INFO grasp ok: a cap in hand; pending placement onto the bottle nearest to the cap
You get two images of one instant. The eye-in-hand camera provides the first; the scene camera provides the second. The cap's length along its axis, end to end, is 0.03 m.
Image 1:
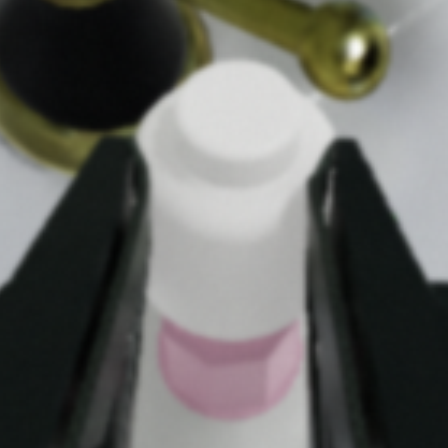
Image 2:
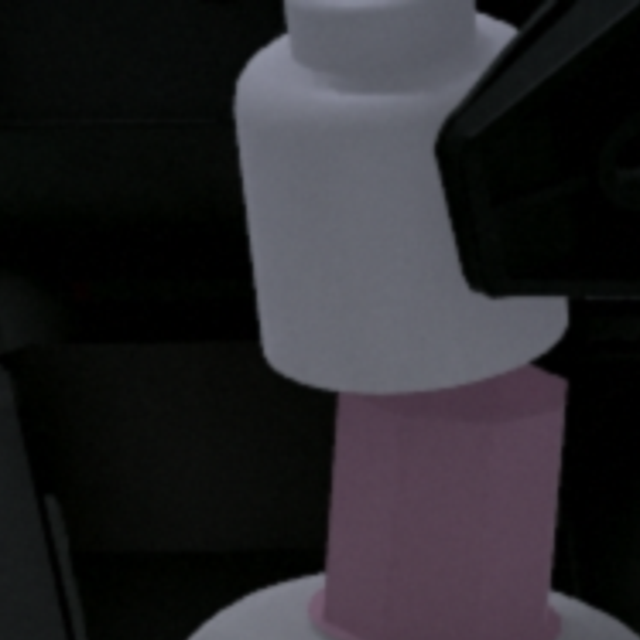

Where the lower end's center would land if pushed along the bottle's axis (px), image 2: [410, 387]
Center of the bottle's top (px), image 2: [455, 384]
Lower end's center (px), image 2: [415, 332]
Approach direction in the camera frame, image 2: [-0.07, 0.93, 0.36]
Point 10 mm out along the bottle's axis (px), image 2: [465, 262]
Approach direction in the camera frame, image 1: [0.02, 0.49, 0.87]
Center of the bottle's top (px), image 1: [227, 298]
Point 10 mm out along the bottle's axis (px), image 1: [227, 268]
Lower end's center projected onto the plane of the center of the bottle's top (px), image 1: [232, 270]
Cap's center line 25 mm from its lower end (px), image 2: [382, 29]

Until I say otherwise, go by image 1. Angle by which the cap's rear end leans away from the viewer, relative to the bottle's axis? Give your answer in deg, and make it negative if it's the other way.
+11
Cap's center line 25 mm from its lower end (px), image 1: [237, 131]
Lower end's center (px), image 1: [231, 256]

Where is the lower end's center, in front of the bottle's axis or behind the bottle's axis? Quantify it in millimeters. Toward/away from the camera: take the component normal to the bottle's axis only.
Behind, 4 mm

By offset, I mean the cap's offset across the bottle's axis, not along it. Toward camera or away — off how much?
4 mm away from the camera.
